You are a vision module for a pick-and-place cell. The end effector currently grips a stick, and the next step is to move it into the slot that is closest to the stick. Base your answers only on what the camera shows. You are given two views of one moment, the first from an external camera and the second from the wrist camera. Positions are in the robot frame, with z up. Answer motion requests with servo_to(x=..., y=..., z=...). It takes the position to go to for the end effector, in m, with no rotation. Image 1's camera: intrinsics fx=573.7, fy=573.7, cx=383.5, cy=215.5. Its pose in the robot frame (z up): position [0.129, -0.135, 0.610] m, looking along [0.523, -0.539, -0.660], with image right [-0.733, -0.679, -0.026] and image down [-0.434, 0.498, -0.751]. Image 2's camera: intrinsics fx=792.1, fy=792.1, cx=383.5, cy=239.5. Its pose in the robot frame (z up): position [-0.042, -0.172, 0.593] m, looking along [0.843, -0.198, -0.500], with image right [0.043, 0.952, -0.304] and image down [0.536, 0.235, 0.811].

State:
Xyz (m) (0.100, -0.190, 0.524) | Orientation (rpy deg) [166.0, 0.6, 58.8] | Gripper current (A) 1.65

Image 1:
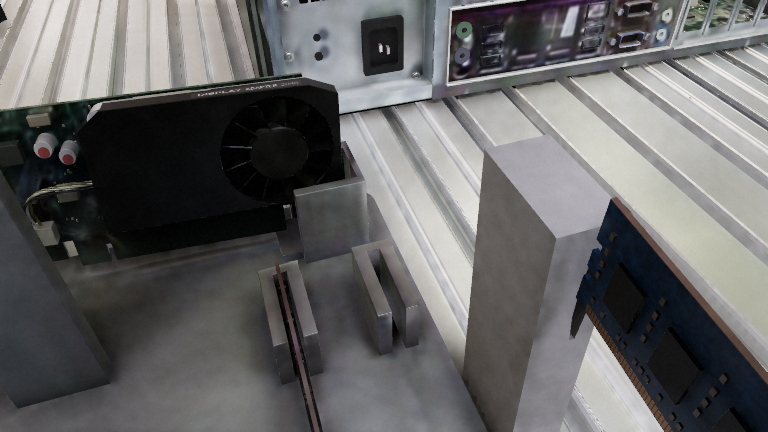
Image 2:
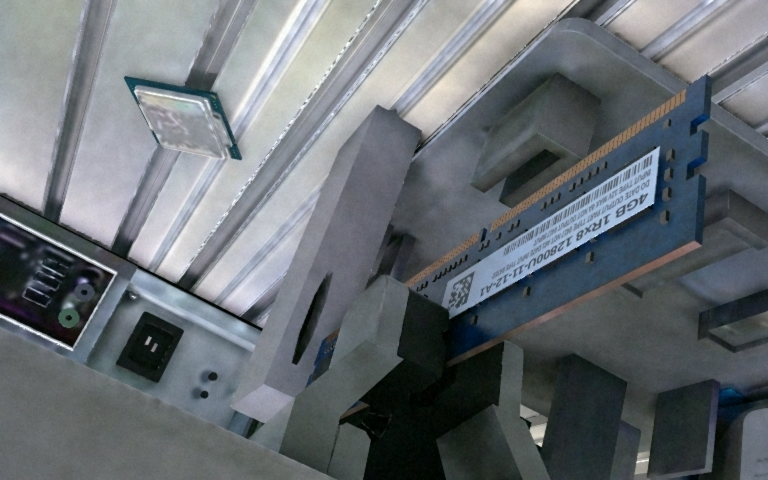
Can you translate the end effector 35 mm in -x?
servo_to(x=0.065, y=-0.190, z=0.524)

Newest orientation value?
[166.0, 0.6, 58.8]
